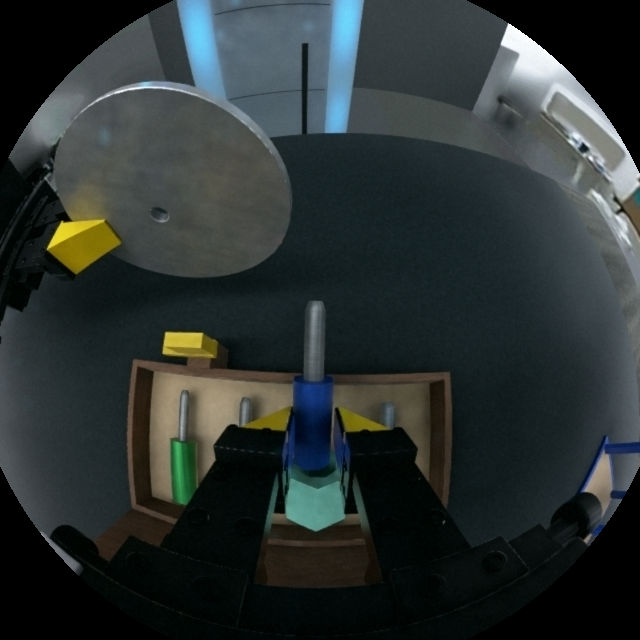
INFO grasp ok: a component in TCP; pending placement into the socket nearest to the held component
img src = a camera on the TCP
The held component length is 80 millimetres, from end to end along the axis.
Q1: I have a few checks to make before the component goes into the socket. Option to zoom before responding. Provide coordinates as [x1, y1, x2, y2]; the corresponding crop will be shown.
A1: [210, 310, 380, 480]
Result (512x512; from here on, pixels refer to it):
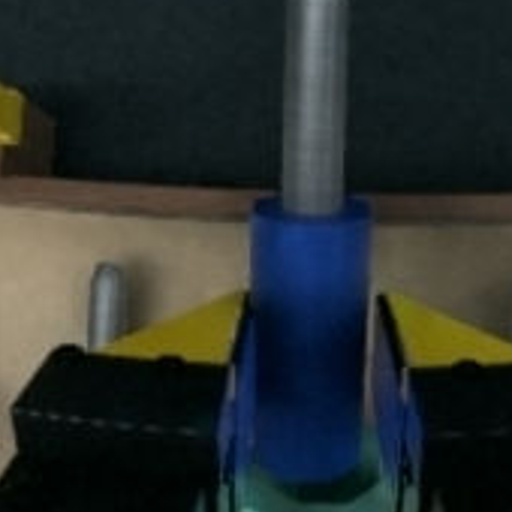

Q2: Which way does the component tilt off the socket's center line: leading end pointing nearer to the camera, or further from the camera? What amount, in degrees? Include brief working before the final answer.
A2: If it were straight, the component would be seen about 51° from end-on
It's seen about 55° from end-on
Its tail end leans 55 - 51 = 4° further from the camera, so its leading end points nearer to the camera
So: 4 deg nearer

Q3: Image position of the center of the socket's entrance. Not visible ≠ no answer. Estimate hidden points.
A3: [322, 467]

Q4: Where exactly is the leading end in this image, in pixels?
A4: [306, 452]

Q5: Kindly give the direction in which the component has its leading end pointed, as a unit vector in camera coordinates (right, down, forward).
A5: [-0.03, 1.00, 0.04]

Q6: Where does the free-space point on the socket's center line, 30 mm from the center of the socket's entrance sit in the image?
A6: [327, 320]

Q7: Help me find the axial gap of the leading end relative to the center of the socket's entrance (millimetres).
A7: 3.0

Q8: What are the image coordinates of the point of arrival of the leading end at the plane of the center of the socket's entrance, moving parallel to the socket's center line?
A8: [305, 464]

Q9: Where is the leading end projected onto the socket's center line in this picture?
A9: [322, 454]
